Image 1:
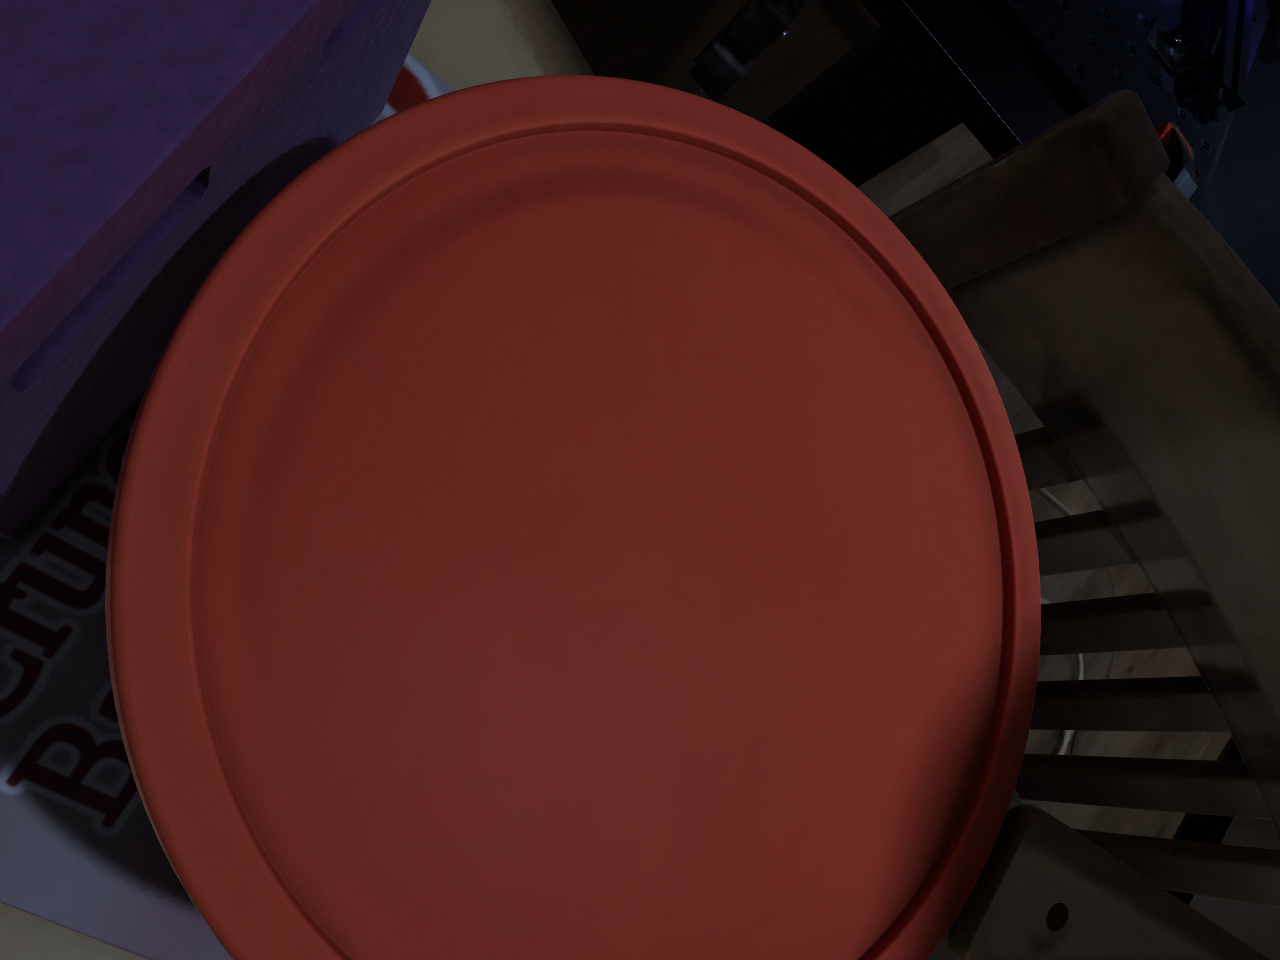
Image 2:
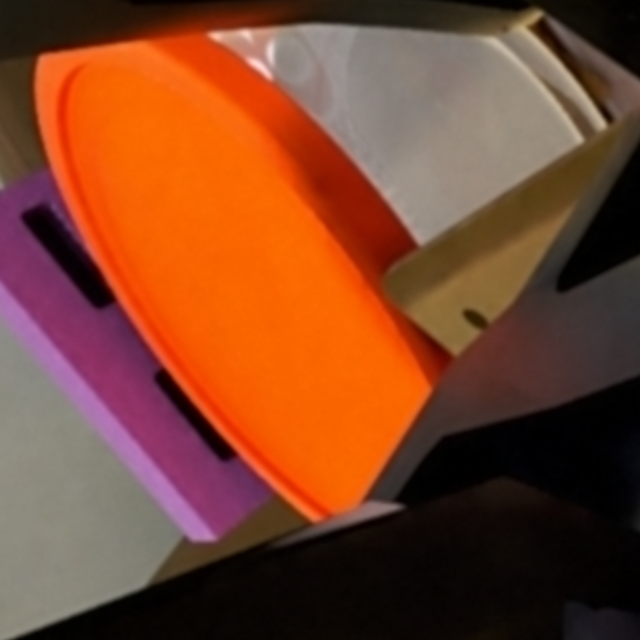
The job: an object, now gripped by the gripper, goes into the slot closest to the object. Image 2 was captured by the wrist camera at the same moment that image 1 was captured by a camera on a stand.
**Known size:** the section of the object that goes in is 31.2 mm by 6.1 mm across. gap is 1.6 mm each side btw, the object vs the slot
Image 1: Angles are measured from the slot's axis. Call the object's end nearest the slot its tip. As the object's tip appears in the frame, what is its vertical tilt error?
Tip tilted down
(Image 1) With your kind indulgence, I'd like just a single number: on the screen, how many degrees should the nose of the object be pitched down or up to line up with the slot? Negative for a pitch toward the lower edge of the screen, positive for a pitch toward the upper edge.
+3.8°
